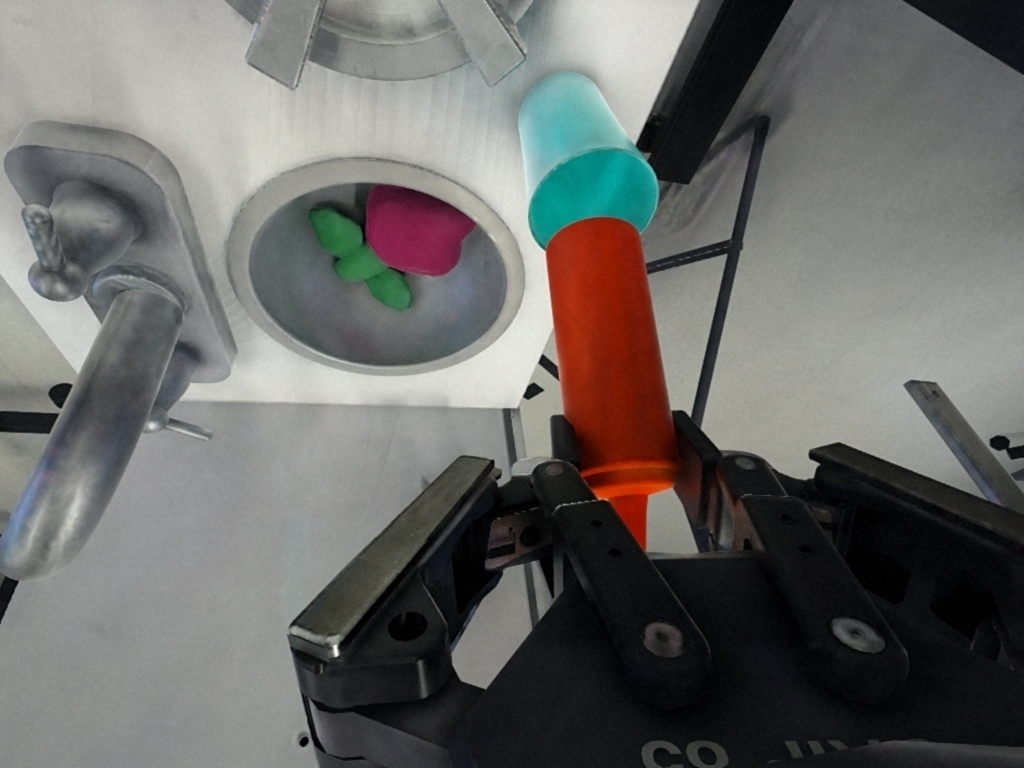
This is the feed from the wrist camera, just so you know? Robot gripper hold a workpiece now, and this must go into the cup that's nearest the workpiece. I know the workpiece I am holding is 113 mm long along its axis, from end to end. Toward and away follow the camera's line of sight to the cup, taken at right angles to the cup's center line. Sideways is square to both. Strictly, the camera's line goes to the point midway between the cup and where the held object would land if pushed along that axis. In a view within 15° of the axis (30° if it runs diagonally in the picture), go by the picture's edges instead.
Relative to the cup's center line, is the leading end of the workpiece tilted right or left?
Right
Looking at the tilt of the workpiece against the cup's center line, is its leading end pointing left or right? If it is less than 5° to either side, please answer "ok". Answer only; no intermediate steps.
Right
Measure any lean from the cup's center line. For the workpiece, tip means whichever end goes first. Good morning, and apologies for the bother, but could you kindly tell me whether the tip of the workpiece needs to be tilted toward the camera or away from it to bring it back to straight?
Away
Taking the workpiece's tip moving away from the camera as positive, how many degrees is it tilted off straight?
-12°
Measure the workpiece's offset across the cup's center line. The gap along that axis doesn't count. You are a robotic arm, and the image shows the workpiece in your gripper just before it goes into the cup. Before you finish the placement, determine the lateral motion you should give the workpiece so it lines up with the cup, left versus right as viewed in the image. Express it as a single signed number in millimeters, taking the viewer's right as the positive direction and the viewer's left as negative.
+4.4 mm
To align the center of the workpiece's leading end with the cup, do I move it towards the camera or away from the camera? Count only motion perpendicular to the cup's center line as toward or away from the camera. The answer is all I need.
Towards
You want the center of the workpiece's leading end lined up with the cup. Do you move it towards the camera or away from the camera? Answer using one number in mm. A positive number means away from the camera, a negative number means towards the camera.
-9.6
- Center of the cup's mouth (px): [593, 211]
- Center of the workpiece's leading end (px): [592, 246]
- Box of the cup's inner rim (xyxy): [531, 151, 656, 259]
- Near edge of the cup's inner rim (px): [575, 157]
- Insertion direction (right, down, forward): [-0.12, -0.81, 0.57]
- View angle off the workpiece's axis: 55°
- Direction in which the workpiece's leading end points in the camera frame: [-0.06, -0.93, 0.35]
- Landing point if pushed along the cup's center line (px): [588, 234]
